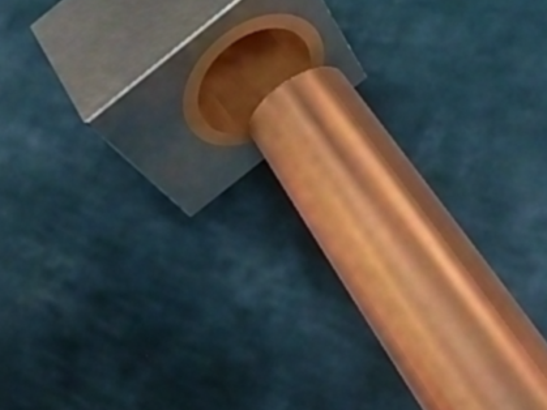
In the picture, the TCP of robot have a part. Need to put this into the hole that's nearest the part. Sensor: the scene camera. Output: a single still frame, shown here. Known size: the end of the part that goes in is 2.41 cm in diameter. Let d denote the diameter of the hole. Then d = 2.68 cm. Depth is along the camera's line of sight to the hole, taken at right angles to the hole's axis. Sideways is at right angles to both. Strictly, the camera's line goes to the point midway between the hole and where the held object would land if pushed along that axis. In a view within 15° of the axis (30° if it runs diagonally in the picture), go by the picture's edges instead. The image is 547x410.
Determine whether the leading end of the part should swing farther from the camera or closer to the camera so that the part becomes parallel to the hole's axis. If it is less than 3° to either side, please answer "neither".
Farther

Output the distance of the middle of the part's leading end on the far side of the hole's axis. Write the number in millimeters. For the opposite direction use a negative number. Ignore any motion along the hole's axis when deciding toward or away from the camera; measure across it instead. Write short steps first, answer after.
Leading end at (294, 102), hole at (255, 82)
Gap along the axis ≈ 5.0 mm
Pushed straight in, it lands at (283, 88)
Its miss has a component of 22.4 px farther from the camera
Scale that way ≈ 3.12 px/mm
Offset = 22.4 / 3.12 = 7.2 mm
Answer: 7.2

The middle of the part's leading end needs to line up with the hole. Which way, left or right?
Left
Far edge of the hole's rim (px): (282, 113)
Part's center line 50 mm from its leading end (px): (433, 303)
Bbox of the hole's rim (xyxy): [197, 28, 310, 133]
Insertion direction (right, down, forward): [-0.44, -0.61, 0.66]
